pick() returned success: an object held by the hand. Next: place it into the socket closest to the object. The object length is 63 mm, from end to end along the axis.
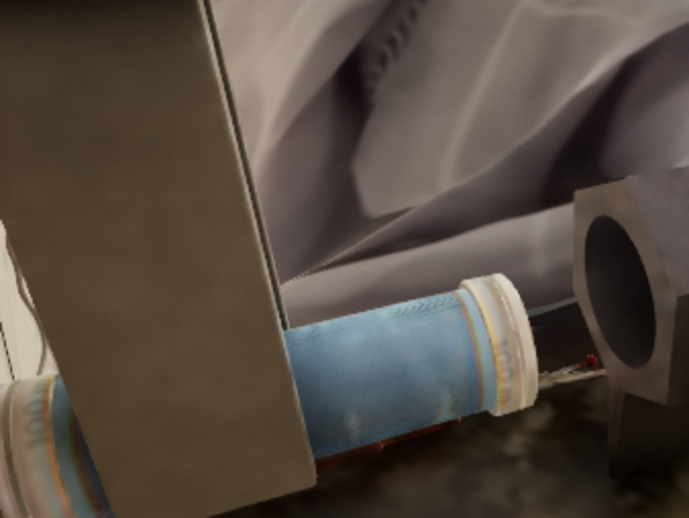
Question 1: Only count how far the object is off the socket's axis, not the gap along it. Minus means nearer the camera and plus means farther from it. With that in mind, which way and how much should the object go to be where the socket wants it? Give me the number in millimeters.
-14.1 mm

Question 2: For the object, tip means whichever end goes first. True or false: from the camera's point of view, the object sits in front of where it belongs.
False

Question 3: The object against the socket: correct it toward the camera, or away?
toward the camera

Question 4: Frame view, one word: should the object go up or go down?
up
